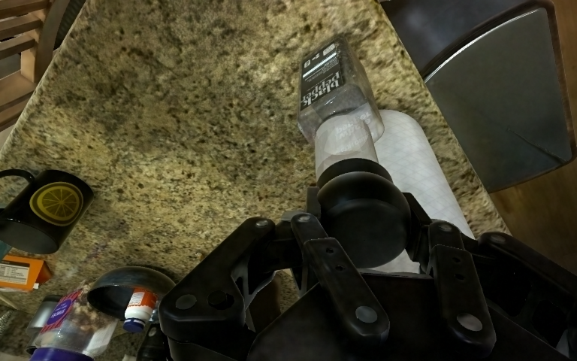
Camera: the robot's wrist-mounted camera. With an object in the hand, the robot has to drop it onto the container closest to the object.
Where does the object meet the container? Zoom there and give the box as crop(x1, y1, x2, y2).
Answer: crop(250, 80, 450, 280)
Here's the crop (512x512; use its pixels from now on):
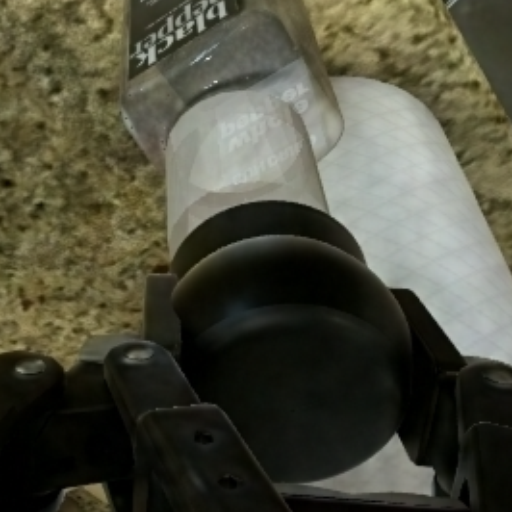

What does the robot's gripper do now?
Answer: Tilt the object's tail end 12° away from the viewer, pivoting on its leading end. Move the object 0.21 cm to the left and 0.06 cm toward the viewer. Then guide it straight on.
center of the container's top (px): (249, 245)
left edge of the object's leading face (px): (167, 301)
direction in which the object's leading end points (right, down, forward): [0.09, -0.52, 0.85]
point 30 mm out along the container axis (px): (262, 335)
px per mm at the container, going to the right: 4.0
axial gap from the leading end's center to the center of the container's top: 1.47 cm
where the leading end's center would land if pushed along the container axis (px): (258, 246)
